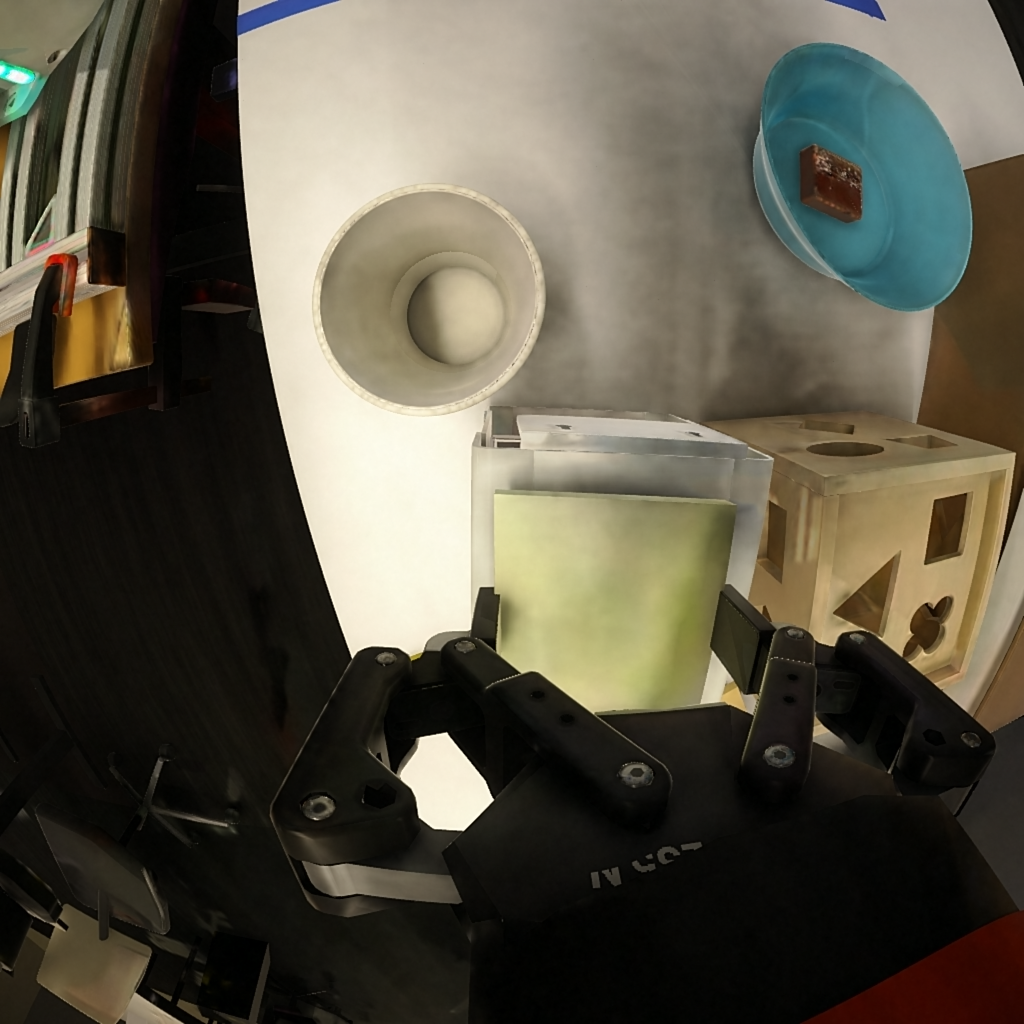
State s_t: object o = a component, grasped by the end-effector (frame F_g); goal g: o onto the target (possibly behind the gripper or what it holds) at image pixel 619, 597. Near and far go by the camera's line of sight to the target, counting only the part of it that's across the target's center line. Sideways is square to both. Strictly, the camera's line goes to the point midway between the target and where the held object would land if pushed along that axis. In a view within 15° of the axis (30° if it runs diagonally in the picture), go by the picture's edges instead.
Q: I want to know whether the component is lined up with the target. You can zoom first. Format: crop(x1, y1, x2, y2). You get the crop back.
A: crop(270, 260, 840, 830)
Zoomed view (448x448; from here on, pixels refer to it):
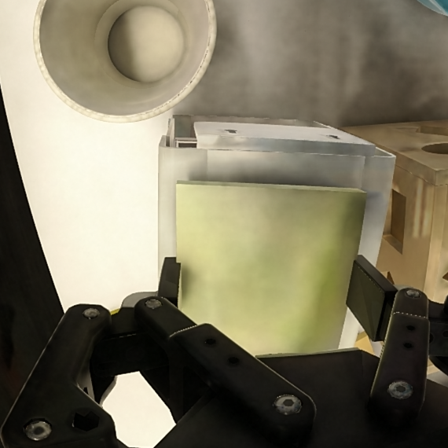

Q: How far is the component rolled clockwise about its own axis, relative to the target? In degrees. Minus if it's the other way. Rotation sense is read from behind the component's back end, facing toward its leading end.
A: -1

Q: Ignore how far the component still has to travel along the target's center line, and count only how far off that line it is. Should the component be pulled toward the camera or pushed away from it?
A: pushed

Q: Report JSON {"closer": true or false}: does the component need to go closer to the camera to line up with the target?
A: {"closer": false}

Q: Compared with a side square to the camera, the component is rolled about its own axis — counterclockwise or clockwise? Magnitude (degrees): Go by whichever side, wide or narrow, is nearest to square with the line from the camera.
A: 23° clockwise

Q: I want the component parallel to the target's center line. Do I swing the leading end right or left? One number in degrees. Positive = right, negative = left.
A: 0

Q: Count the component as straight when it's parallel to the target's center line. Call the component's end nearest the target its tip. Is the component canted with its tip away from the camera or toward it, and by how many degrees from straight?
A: Tip away from the camera, 2°

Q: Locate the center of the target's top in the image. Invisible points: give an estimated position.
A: (274, 265)

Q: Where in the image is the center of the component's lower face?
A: (264, 272)

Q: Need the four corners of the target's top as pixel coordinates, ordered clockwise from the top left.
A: (197, 135), (368, 143), (326, 356), (189, 361)

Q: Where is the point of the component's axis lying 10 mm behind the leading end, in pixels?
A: (269, 283)

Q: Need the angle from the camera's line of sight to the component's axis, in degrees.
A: 30

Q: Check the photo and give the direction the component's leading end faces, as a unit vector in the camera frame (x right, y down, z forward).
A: [0.00, -0.29, 0.96]

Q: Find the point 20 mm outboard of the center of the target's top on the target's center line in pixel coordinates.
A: (284, 286)

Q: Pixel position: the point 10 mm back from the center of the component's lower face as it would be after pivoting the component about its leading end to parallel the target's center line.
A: (269, 284)

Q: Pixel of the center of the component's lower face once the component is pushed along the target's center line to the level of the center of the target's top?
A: (258, 256)

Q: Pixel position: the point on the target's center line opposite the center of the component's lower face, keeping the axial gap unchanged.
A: (281, 281)
